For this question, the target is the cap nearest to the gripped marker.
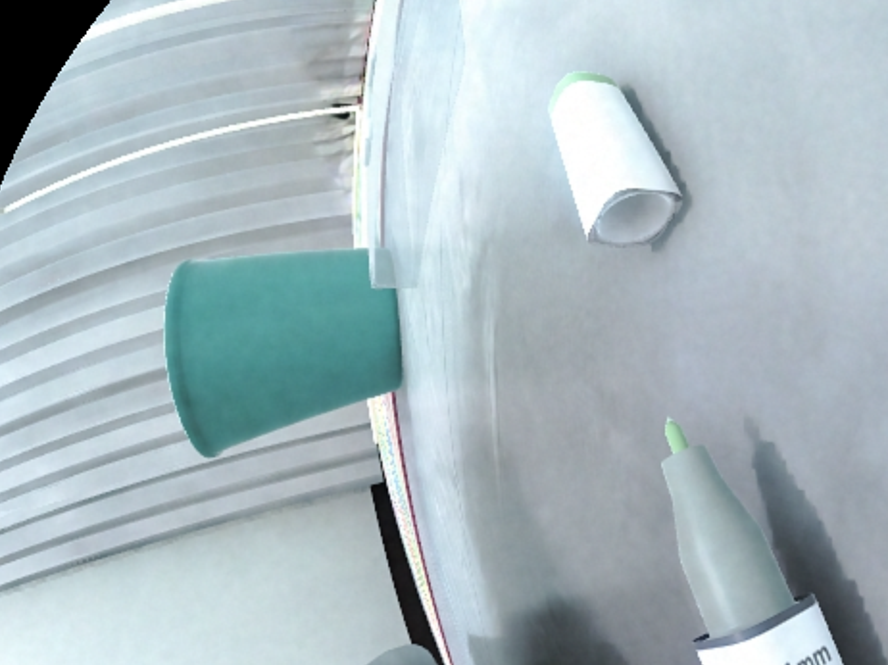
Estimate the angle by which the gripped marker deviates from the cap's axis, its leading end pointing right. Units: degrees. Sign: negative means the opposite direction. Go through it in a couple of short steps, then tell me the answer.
Leading end at [667, 416]
30 mm back along its center line: [753, 620]
If it were straight, that would be at [746, 622]
The difference has a component of 6.7 px right
At about 7.56 px/mm, that's 6.7 / 7.56 = 0.9 mm
Its back end leans asin(0.9 / 30) = 2° that way, so its leading end points left
So: -2

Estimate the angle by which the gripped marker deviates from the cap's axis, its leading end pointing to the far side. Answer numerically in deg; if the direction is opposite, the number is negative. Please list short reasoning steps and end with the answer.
If it were straight, the gripped marker would be seen about 74° from end-on
It's seen about 73° from end-on
Its back end leans 74 - 73 = 1° to the near side, so its leading end points to the far side
So: 1

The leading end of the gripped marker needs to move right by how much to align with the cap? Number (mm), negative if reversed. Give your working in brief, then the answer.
Leading end at [667, 416], cap at [635, 219]
Gap along the axis ≈ 34.7 mm
Pushed straight in, it lands at [595, 226]
Its miss has a component of 39.1 px left
Scale that way ≈ 6.13 px/mm
Offset = 39.1 / 6.13 = 6.4 mm
So: 6.4

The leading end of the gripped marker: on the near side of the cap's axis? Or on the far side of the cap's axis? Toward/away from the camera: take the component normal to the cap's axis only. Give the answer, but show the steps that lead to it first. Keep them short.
Leading end at [667, 416], cap at [635, 219]
Gap along the axis ≈ 34.7 mm
Pushed straight in, it lands at [595, 226]
Its miss has a component of 8.2 px to the near side
Scale that way ≈ 3.56 px/mm
Offset = 8.2 / 3.56 = 2.3 mm
So: Near side
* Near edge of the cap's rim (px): [627, 197]
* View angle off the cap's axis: 53°
